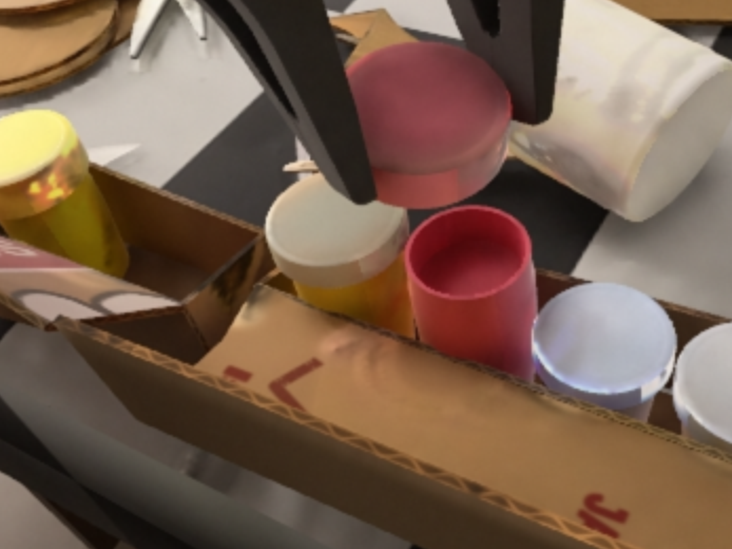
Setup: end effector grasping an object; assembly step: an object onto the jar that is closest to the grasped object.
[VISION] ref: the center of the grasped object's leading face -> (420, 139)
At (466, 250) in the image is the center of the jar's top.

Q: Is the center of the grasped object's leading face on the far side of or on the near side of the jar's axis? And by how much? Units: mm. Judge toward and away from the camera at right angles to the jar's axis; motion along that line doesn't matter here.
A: far side, 1.4 mm
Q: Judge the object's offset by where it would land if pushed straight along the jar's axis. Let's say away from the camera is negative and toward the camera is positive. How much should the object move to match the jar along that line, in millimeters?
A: +1.4 mm
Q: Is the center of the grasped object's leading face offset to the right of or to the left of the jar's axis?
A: left
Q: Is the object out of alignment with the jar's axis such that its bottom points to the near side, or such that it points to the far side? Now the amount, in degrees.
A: far side, 10°
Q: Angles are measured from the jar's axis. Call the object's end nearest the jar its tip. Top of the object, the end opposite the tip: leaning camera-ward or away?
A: Camera-ward
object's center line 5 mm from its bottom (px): (419, 119)
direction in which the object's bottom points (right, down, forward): [0.03, 0.54, 0.84]
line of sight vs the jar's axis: 43°
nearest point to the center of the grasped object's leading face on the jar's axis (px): (450, 139)
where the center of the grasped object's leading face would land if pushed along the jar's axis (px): (440, 249)
